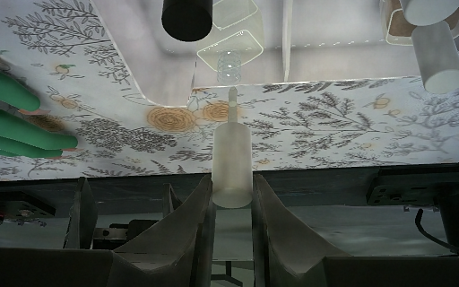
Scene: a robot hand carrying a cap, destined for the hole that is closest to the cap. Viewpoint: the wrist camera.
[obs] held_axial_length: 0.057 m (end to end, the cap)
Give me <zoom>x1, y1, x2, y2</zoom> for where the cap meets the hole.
<zoom>180, 50, 280, 150</zoom>
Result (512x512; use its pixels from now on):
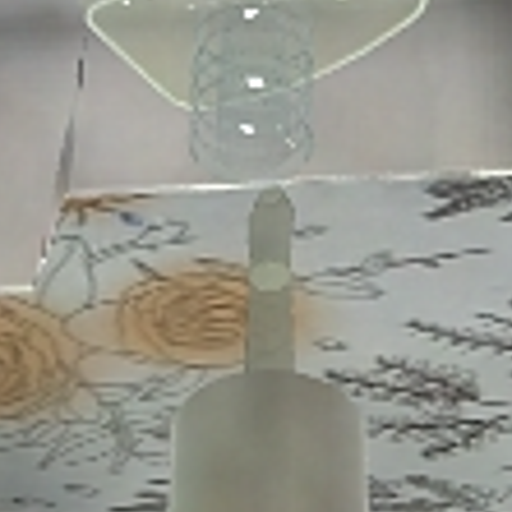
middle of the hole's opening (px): x=250, y=153
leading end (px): x=270, y=194
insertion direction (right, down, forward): [0.02, -0.88, 0.47]
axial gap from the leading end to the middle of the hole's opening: 6.1 mm
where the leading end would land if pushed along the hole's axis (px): x=272, y=139

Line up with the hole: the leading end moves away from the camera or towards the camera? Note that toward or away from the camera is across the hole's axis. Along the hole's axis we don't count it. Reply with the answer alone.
away

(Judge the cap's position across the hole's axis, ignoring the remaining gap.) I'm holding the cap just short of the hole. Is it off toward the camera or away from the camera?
It's off toward the camera.

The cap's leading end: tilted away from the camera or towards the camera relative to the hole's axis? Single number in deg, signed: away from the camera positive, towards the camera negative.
9

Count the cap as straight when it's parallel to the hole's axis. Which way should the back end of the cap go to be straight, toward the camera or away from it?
Away from the camera, by 9°.
